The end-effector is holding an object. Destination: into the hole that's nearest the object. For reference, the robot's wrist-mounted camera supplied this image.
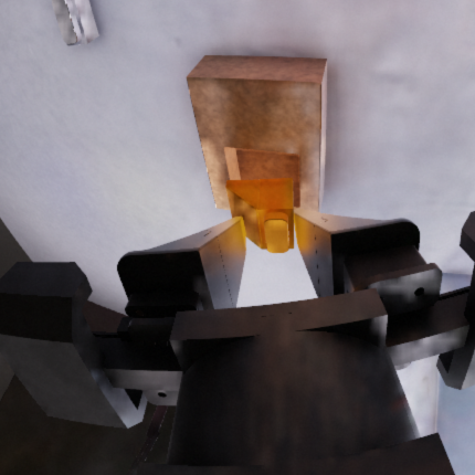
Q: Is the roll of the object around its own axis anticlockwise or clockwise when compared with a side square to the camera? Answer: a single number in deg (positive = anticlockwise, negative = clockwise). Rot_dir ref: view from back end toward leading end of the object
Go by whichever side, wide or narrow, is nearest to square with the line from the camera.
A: 6
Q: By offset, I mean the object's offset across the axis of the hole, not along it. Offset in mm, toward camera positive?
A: -11.8 mm
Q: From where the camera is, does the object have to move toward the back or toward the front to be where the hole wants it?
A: front
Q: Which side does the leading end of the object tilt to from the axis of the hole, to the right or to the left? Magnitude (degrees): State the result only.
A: left, 11°
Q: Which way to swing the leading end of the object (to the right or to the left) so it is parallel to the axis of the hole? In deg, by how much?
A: right, 11°
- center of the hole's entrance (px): [263, 178]
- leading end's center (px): [261, 200]
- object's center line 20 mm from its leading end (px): [260, 232]
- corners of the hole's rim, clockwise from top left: [223, 146], [299, 153], [300, 208], [233, 199]
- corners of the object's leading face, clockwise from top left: [226, 179], [292, 177], [293, 220], [234, 221]
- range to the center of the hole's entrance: 18.0 cm
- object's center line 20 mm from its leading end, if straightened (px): [251, 231]
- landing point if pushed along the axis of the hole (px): [263, 195]
